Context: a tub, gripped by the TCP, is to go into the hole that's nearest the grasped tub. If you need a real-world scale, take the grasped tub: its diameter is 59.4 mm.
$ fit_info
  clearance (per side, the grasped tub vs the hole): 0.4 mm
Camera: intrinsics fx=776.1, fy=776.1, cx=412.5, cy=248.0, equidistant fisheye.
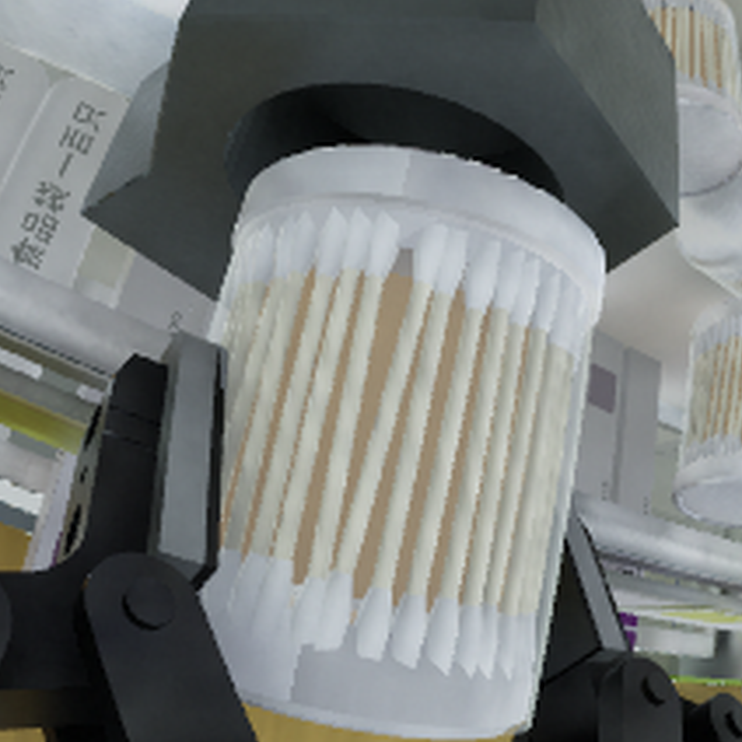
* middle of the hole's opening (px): (391, 203)
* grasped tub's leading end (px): (422, 245)
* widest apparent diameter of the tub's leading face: 364 px
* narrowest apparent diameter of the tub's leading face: 163 px
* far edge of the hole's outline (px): (377, 280)
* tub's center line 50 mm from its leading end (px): (356, 552)
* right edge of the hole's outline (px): (560, 241)
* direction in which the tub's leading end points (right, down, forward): [0.19, -0.88, 0.42]
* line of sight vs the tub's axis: 65°
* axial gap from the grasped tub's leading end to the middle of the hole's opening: 8.6 mm
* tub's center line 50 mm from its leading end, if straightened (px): (358, 551)
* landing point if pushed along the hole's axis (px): (431, 202)
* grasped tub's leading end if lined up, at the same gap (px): (381, 245)
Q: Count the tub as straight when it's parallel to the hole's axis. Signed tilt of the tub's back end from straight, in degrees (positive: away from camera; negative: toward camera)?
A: +5°
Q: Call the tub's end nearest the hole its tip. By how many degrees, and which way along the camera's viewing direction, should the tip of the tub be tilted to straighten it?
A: 5° away from the camera
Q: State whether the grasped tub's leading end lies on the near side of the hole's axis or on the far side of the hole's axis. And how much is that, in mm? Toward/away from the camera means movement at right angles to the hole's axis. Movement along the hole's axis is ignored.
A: near side, 2.9 mm
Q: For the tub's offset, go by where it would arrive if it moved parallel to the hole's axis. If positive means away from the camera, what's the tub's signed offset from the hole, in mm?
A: -2.9 mm
